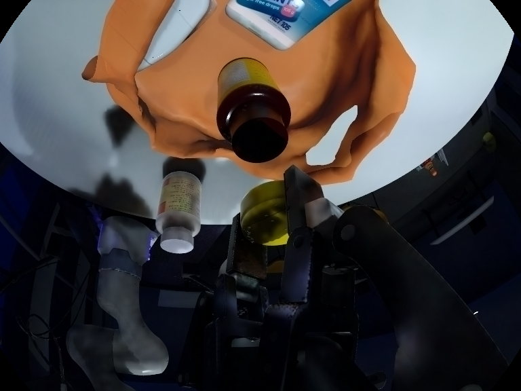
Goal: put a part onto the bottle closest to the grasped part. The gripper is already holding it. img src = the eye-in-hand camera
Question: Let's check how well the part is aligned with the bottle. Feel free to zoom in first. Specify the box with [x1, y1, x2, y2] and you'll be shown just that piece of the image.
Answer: [170, 50, 370, 250]
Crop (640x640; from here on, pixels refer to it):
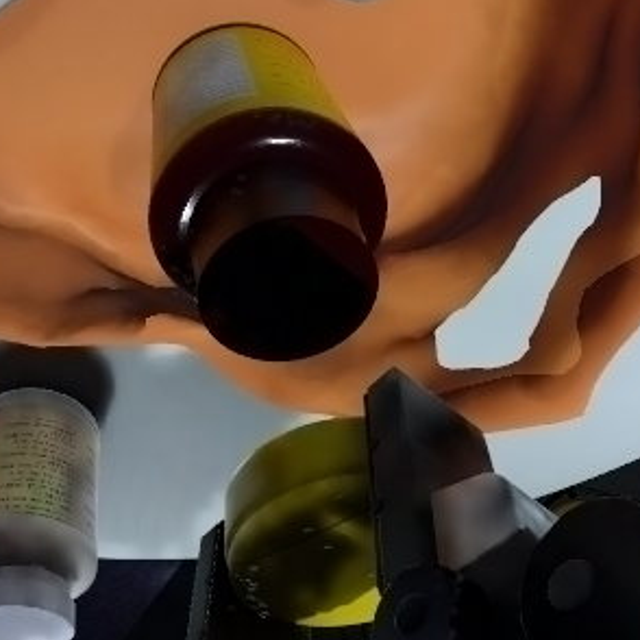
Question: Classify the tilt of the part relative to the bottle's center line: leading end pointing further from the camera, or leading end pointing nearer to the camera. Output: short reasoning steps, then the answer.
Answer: Leading end at [340, 498]
10 mm back along its center line: [349, 546]
If it were straight, that would be at [352, 547]
The difference has a component of 1.7 px nearer to the camera
At about 3.0 px/mm, that's 1.7 / 3.0 = 0.6 mm
Its rear end leans asin(0.6 / 10) = 3° that way, so its leading end points further from the camera
Answer: further
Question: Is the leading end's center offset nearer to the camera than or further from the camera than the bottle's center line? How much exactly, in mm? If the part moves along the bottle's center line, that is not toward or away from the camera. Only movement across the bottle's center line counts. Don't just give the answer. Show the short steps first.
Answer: Leading end at [340, 498], bottle at [289, 294]
Gap along the axis ≈ 30.0 mm
Pushed straight on, it lands at [309, 377]
Its miss has a component of 85.8 px further from the camera
Scale that way ≈ 3.91 px/mm
Offset = 85.8 / 3.91 = 21.9 mm
Answer: 21.9 mm further
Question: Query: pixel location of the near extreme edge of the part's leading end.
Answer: [321, 420]
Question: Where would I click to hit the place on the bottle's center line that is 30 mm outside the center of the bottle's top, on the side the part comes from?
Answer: [321, 417]
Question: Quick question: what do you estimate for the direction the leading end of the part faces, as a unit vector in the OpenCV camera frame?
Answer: [-0.10, -0.75, 0.65]
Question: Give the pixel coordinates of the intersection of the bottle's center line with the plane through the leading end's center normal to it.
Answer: [321, 417]
